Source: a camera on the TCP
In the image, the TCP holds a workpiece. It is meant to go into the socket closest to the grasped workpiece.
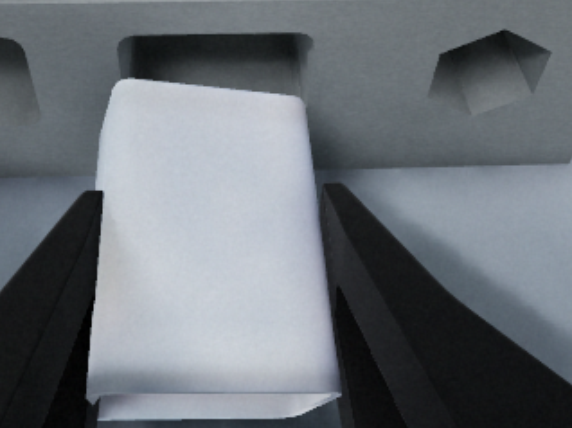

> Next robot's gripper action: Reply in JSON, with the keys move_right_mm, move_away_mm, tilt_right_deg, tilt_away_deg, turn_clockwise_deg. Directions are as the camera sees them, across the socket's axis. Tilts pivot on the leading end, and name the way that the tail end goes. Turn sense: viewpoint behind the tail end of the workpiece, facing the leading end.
{"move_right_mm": 3.0, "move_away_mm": -0.5, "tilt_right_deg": 0, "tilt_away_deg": -11, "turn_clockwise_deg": -14}

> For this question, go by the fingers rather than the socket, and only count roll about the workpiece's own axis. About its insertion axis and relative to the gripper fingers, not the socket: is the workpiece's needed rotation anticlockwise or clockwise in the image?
anticlockwise
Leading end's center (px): (200, 116)
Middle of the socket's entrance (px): (216, 80)
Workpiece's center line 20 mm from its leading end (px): (201, 226)
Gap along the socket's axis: 8.1 mm
